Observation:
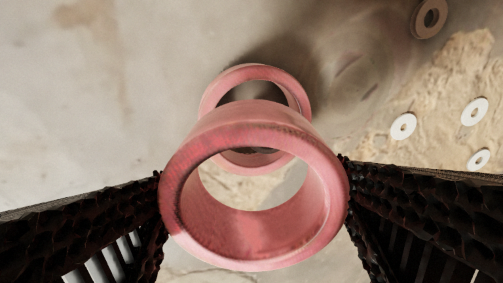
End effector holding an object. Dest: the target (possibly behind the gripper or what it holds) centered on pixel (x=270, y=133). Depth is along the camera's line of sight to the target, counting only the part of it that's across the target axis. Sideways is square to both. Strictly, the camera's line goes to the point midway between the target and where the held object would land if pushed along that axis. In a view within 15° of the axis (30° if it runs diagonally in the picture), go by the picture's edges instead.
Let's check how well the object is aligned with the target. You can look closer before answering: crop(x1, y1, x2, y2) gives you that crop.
crop(100, 0, 360, 260)
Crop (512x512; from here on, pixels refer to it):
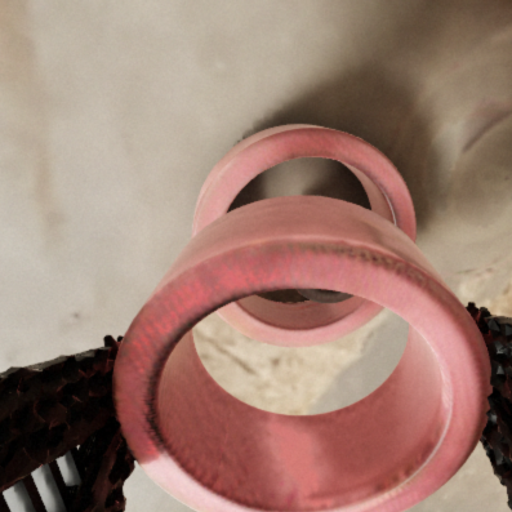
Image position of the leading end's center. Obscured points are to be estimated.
(300, 332)
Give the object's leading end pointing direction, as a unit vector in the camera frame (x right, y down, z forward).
[-0.01, -0.43, 0.90]
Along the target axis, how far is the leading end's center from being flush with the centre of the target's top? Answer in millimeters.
21.5 mm
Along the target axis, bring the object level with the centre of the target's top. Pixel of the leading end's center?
(285, 295)
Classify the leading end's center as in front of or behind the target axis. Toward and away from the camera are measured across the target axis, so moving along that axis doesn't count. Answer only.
behind
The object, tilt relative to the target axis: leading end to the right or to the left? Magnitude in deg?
right, 11°
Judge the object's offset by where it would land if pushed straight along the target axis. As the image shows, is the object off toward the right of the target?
No
